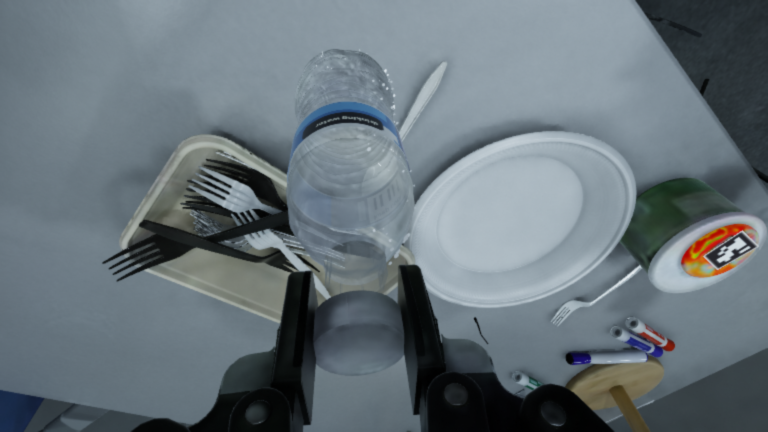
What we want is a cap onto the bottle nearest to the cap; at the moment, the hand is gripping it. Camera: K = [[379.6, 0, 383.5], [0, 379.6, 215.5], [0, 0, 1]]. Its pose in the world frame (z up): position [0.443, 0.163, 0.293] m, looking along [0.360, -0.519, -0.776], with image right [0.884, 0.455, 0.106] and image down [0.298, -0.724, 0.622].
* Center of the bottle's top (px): (356, 281)
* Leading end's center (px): (357, 318)
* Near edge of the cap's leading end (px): (355, 288)
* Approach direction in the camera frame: [-0.11, -0.62, 0.78]
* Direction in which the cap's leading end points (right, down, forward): [-0.11, -0.63, 0.77]
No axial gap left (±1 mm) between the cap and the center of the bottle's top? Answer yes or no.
No
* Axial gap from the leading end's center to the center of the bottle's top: 20.9 mm
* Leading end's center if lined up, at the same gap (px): (359, 328)
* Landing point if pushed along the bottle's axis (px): (354, 271)
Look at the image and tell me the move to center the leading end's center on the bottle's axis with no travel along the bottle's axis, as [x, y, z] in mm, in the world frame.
[2.7, -4.6, 0.0]
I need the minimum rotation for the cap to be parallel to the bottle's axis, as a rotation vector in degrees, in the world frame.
[0, 0, 0]
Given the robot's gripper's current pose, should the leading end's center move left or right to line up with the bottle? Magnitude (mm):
Right, 0.3 mm
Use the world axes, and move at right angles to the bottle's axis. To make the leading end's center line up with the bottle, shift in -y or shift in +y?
-y
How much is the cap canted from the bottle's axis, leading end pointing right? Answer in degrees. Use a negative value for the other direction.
0
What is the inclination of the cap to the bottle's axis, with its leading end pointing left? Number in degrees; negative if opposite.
0
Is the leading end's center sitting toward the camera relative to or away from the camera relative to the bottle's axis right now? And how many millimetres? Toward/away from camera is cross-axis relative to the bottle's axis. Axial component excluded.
Toward, 5.3 mm
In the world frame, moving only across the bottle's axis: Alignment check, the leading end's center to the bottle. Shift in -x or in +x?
+x
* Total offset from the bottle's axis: 5.3 mm
